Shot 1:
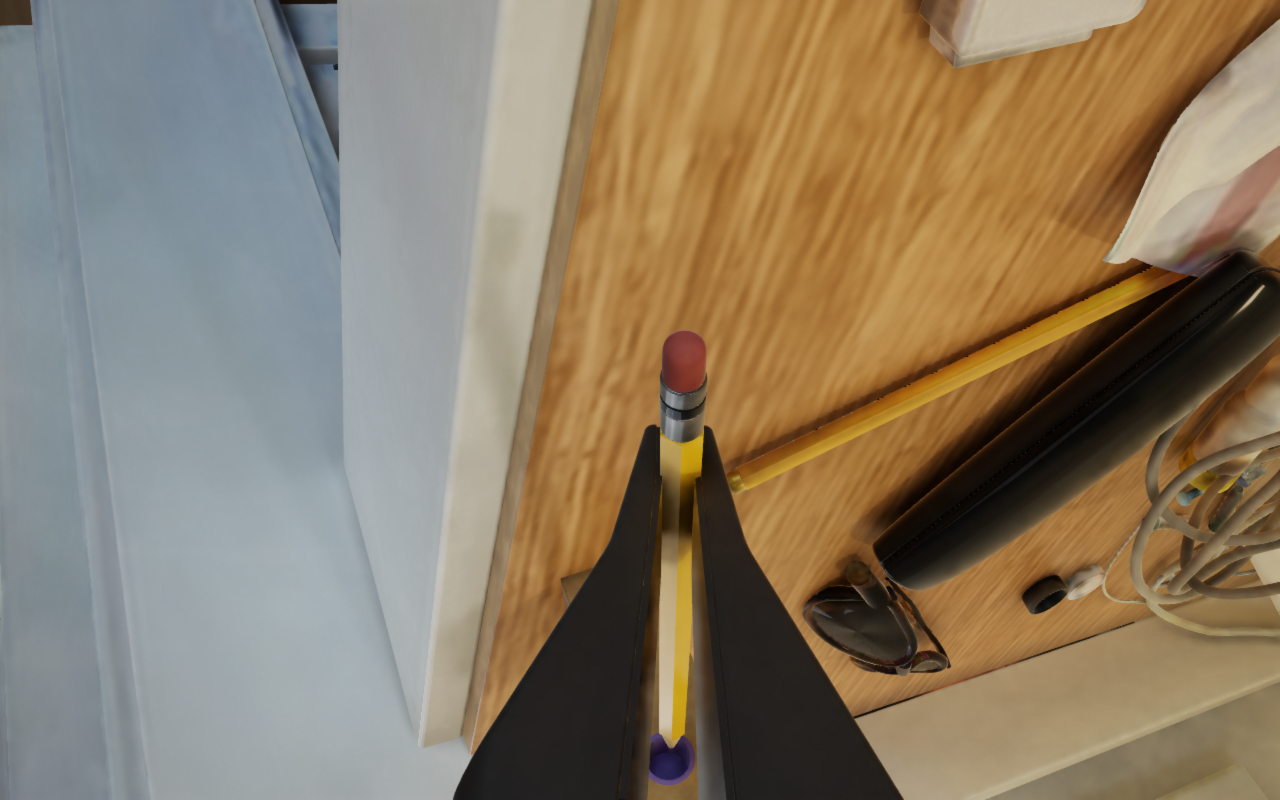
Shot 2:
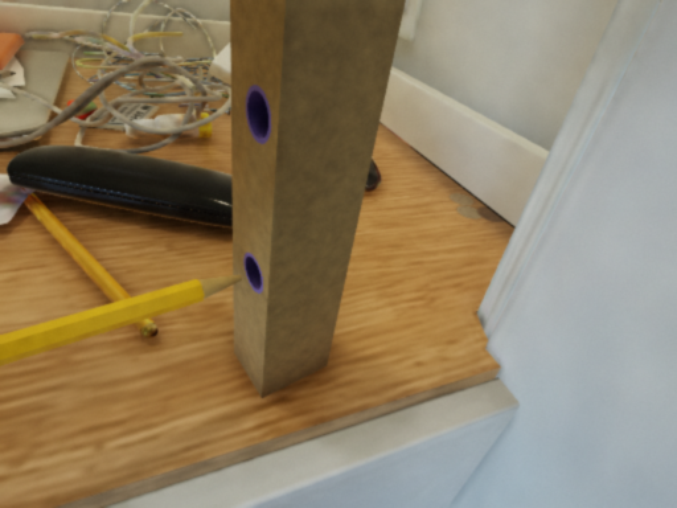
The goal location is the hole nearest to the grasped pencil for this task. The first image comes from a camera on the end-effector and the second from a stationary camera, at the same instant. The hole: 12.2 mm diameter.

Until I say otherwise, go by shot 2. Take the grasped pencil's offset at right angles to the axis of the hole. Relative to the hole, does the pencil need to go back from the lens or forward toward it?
Forward toward the lens, 2 mm.
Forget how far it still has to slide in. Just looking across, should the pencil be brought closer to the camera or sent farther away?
closer
